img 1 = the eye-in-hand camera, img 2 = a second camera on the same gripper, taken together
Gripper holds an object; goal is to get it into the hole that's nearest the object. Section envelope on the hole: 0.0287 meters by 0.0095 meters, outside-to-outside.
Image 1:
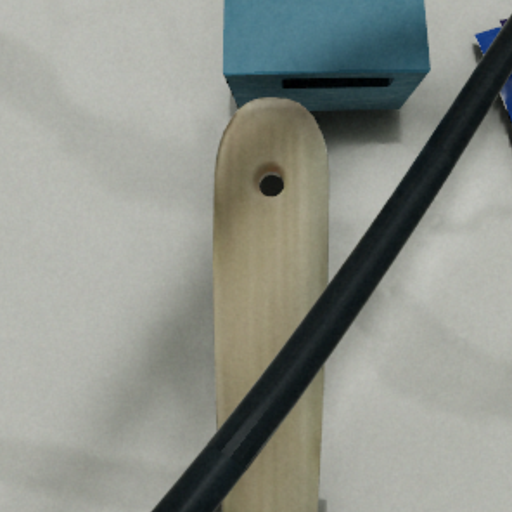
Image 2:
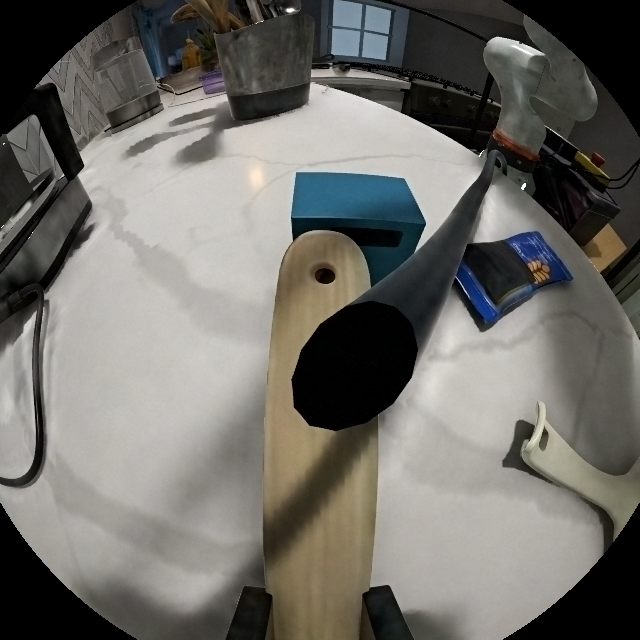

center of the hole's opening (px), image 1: (337,82)
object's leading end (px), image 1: (274,99)
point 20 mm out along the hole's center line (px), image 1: (339,160)
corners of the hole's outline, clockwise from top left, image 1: (280,78), (395,77), (389,87), (281,88)
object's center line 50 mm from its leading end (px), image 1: (267,304)
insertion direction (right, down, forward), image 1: [-0.03, -0.99, 0.15]
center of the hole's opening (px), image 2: (366,237)
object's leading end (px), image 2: (325,236)
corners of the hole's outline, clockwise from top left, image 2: (329,226), (404,230), (398,247), (328,245)
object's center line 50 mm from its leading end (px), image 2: (320,378)
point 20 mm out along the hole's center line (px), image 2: (373,277)
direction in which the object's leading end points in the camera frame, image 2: [0.04, -0.88, 0.47]
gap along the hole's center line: 5.1 mm
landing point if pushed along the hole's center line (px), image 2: (325,227)
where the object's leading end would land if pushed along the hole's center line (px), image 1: (274,79)
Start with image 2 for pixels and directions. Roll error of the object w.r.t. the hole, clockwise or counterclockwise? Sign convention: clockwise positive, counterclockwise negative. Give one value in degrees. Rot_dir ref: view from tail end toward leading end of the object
2
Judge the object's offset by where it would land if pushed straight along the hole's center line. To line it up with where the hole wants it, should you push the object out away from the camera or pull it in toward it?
Push out
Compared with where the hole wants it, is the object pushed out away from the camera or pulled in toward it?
Pulled in
